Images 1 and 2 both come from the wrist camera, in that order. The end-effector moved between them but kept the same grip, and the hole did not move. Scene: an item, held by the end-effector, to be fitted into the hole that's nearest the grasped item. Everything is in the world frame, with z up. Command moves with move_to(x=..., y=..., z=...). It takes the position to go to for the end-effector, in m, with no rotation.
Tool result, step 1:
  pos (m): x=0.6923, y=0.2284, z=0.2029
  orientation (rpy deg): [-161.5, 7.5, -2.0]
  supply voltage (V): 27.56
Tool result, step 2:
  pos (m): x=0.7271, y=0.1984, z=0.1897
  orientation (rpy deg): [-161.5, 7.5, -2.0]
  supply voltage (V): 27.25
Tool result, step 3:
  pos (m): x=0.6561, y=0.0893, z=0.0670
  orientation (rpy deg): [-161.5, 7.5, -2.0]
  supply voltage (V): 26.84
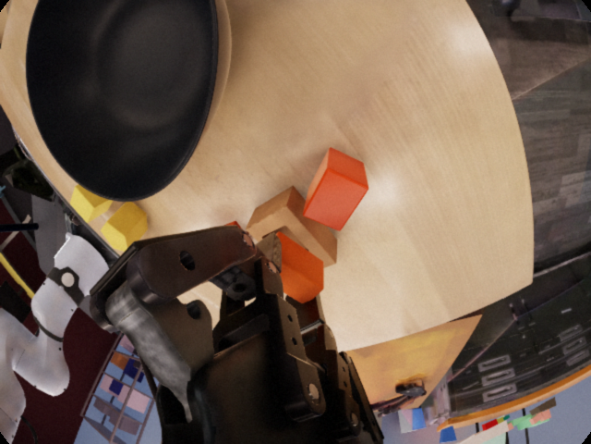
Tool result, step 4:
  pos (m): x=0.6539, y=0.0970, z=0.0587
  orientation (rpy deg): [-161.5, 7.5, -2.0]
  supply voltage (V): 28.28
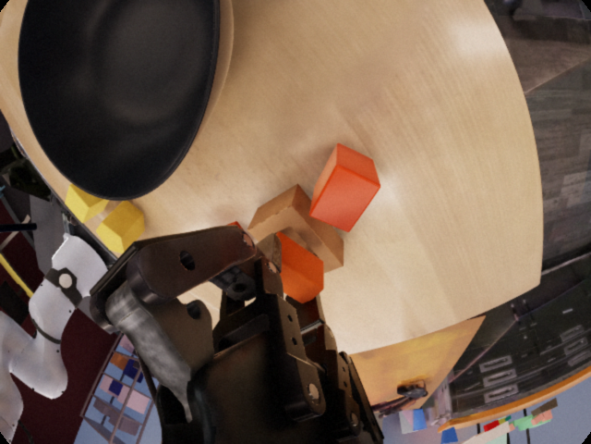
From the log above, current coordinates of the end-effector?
x=0.6539, y=0.0970, z=0.0587
